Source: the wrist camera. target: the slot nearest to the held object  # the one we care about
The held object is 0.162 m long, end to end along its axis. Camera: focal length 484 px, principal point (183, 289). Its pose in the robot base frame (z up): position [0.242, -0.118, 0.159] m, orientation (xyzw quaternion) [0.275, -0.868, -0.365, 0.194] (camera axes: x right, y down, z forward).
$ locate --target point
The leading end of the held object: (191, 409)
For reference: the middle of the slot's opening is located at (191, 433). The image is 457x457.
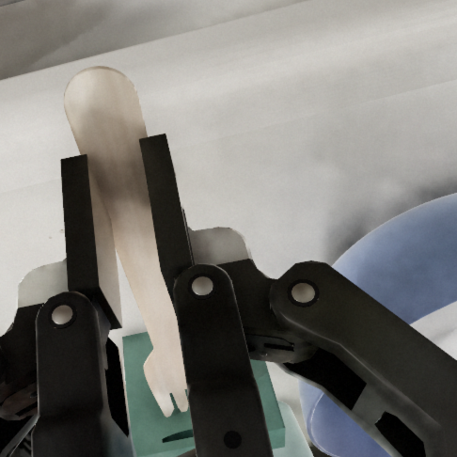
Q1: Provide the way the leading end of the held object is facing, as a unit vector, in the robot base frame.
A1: [-0.73, 0.68, 0.00]
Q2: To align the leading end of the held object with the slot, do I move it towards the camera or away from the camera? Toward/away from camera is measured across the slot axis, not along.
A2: towards
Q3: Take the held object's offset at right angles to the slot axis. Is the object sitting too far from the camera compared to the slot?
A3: Yes
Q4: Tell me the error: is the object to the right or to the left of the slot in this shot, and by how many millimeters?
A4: To the right, 3.2 millimeters
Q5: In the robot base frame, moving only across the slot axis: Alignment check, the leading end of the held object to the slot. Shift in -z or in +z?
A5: +z
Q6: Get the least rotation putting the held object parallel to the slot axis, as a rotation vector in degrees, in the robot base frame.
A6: [0, 0, 0]
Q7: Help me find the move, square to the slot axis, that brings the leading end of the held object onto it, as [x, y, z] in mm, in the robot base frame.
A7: [1.3, 1.4, 10.2]
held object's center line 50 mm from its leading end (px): (174, 351)
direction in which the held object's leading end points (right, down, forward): [0.15, 0.64, 0.75]
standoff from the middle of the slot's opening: 0.0023 m
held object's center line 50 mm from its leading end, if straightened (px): (174, 351)
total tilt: 0°
